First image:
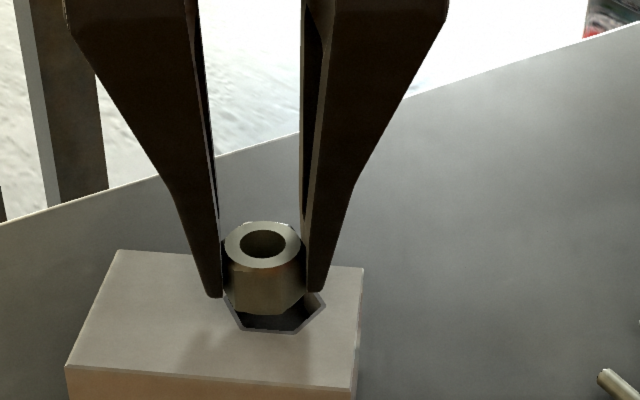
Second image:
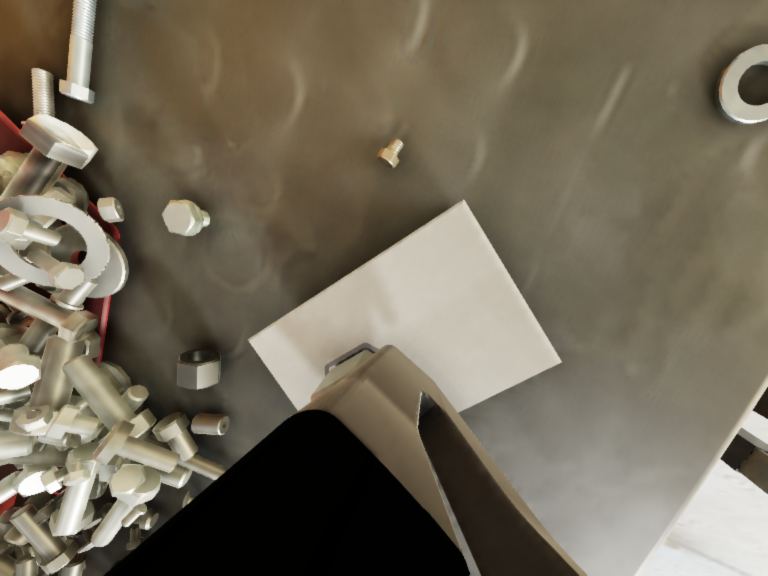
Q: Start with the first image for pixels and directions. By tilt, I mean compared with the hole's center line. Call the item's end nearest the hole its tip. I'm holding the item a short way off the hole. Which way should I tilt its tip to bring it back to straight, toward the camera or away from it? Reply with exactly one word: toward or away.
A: toward
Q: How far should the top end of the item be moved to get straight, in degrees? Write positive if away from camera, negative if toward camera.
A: +2°
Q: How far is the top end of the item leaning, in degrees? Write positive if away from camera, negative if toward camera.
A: -2°
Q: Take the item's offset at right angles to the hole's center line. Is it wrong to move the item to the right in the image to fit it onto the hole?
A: No
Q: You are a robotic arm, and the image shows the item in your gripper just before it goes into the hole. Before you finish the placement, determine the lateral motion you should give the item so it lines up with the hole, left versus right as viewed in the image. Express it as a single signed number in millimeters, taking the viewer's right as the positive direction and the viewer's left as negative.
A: +2 mm
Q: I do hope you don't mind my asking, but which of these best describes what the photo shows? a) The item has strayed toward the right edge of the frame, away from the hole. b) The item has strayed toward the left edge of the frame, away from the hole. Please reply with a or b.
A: b
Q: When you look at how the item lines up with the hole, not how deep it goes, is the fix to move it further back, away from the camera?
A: Yes
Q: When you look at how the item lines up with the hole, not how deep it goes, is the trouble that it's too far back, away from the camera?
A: No
